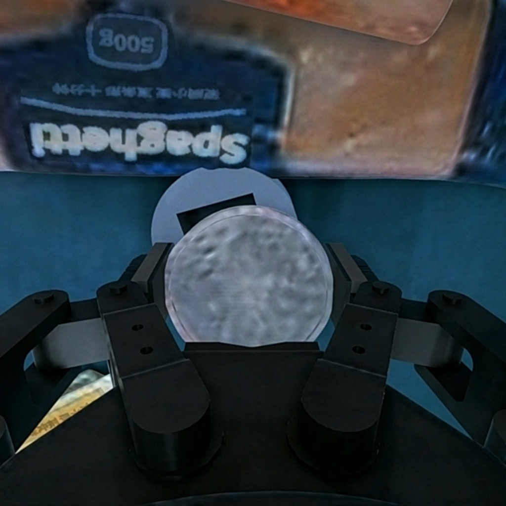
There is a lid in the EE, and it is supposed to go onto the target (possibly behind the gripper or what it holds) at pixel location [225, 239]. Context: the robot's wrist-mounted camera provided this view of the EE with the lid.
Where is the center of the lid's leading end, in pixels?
x=248, y=287
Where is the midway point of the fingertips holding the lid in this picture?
x=248, y=266
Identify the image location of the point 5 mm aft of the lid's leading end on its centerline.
x=248, y=290
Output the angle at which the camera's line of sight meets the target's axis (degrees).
21 degrees
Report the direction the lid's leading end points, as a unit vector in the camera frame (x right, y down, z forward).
[-0.02, -0.19, 0.98]
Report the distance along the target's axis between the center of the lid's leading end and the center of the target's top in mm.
15.2 mm
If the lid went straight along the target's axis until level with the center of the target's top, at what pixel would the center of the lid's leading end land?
x=249, y=270
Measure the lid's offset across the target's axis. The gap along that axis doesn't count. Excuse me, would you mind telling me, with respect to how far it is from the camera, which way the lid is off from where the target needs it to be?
Too far from the camera
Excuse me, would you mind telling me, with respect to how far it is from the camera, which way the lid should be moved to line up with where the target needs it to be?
Nearer the camera
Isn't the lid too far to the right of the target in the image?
Yes
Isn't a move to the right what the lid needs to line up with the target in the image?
No
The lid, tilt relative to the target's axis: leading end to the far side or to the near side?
far side
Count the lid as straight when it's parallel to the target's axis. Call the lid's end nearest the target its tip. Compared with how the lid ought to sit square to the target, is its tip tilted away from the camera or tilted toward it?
Away from the camera
